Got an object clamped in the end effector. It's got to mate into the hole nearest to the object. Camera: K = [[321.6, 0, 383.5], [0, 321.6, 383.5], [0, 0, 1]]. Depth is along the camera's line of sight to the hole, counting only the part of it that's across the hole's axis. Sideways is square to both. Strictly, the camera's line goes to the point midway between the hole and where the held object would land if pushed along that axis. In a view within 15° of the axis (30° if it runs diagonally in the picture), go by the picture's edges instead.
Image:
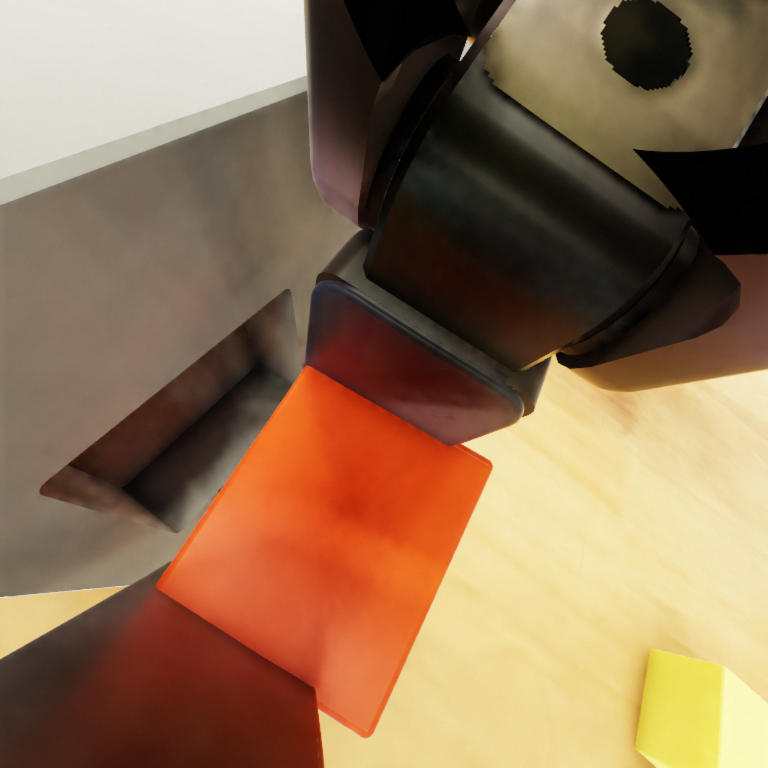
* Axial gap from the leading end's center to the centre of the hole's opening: 9 mm

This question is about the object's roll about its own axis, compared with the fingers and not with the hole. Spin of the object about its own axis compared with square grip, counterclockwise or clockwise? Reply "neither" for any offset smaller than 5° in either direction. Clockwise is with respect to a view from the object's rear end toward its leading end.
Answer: Counterclockwise

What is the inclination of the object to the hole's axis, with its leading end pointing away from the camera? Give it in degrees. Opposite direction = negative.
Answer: -2.5

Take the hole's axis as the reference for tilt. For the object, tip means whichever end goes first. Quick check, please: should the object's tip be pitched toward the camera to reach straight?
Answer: No

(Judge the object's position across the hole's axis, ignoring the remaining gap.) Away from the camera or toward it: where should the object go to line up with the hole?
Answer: Toward it

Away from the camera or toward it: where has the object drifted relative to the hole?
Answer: Away from it
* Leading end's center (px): [273, 466]
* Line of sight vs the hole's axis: 64.4°

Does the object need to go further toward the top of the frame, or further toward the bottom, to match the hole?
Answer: Further toward the top

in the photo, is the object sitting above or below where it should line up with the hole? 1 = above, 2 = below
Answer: 2

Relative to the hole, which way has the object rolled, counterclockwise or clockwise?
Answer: Counterclockwise
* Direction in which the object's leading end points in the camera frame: [-0.87, -0.49, 0.08]
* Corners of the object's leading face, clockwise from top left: [313, 350], [334, 402], [246, 541], [137, 606]

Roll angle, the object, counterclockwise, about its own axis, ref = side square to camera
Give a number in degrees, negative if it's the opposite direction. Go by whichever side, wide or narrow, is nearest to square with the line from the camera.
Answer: 6.6
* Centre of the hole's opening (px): [229, 423]
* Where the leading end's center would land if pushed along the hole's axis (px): [231, 435]
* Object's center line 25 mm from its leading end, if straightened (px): [397, 556]
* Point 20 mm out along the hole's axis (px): [328, 493]
